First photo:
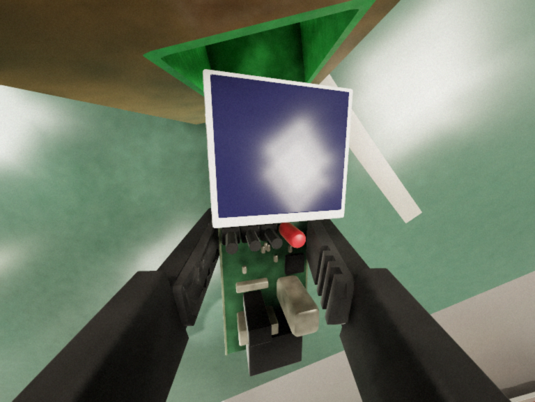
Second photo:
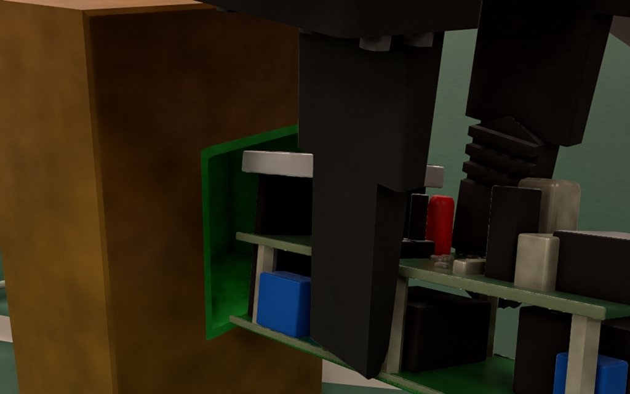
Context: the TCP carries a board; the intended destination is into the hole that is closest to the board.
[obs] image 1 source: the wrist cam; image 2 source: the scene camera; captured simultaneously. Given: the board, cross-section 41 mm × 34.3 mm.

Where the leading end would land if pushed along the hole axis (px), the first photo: (259, 76)
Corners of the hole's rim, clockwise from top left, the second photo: (207, 157), (313, 128), (309, 280), (212, 330)
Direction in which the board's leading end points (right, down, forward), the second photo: [-0.64, -0.08, 0.76]
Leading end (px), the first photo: (265, 112)
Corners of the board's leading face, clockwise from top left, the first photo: (201, 66), (355, 87), (290, 130), (215, 126)
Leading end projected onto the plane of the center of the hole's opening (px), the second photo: (263, 226)
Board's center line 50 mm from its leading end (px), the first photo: (266, 253)
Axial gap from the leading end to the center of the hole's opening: 10 mm
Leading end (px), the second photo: (293, 236)
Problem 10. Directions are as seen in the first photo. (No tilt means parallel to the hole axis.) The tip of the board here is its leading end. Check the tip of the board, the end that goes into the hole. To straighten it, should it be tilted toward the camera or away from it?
Toward the camera
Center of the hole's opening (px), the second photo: (264, 226)
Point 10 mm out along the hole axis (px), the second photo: (294, 236)
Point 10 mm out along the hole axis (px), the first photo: (266, 112)
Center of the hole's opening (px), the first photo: (260, 76)
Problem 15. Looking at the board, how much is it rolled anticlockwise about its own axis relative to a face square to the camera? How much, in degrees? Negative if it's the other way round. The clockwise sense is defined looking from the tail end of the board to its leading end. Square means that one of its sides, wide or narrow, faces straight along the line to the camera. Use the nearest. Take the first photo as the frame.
-13
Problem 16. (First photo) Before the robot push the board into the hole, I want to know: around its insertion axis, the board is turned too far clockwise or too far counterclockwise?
Too far clockwise
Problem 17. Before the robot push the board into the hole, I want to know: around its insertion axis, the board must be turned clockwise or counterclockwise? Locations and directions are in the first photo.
Counterclockwise
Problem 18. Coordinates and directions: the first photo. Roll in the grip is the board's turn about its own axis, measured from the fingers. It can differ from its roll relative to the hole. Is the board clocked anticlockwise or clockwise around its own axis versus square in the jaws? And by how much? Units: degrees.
Clockwise, 14°
